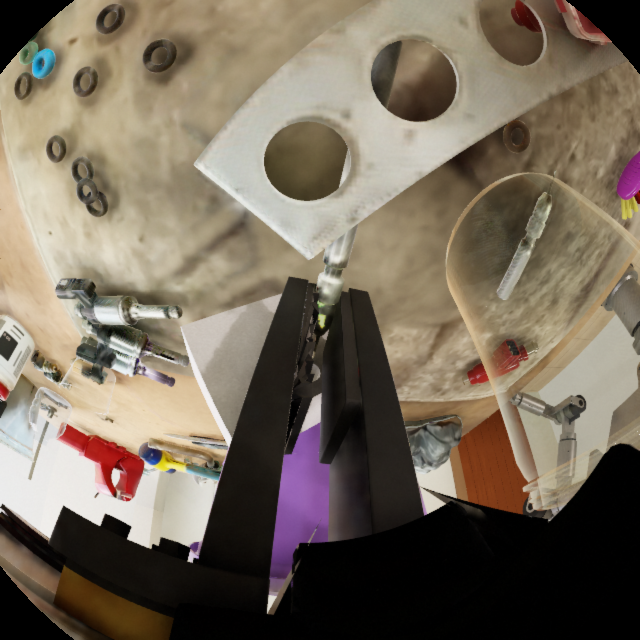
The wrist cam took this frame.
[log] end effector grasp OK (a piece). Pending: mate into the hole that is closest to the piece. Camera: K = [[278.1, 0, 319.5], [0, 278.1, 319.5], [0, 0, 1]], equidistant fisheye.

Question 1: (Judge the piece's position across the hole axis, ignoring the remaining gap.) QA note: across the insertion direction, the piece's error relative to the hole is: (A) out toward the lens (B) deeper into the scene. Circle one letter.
B
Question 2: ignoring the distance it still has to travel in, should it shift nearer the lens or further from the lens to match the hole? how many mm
nearer the lens, 4.6 mm
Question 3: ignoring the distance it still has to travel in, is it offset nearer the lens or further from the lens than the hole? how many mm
further from the lens, 4.6 mm
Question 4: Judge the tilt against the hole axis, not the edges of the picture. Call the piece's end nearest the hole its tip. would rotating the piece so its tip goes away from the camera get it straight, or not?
yes
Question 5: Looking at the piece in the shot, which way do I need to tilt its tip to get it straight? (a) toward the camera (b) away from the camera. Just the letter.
b
